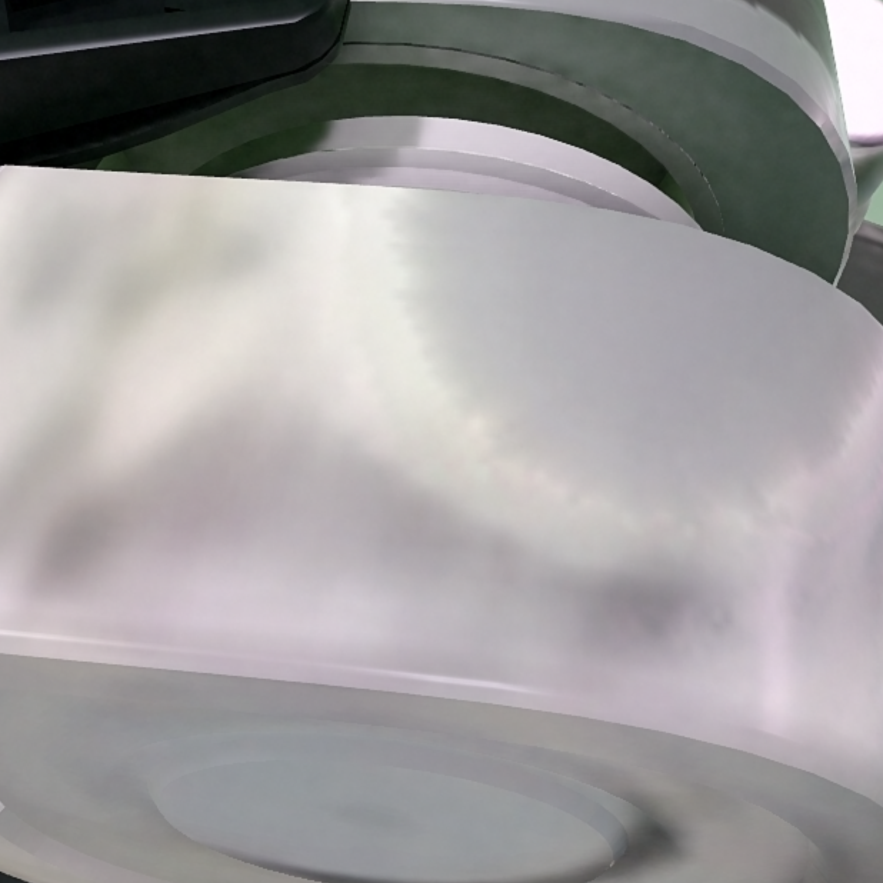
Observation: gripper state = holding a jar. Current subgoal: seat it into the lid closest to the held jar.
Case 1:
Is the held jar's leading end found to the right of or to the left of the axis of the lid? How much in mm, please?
Right, 2.9 mm
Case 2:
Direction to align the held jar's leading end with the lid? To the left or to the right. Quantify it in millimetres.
Left, 2.9 mm
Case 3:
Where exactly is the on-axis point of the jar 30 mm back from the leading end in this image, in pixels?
(379, 793)
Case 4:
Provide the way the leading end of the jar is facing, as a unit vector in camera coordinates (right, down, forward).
[0.13, -0.82, 0.56]
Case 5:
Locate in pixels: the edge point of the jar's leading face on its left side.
(144, 275)
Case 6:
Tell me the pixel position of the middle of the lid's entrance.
(385, 263)
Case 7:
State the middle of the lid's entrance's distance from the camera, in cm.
10.3 cm
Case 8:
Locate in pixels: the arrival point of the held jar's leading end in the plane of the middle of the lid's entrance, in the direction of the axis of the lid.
(432, 266)
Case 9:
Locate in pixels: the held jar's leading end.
(430, 302)
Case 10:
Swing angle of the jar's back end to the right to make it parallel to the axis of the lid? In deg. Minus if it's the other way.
3
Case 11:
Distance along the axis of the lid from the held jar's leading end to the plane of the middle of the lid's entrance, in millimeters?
2.6 mm
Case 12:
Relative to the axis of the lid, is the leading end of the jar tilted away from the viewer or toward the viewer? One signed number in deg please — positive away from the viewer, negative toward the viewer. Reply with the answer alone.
1
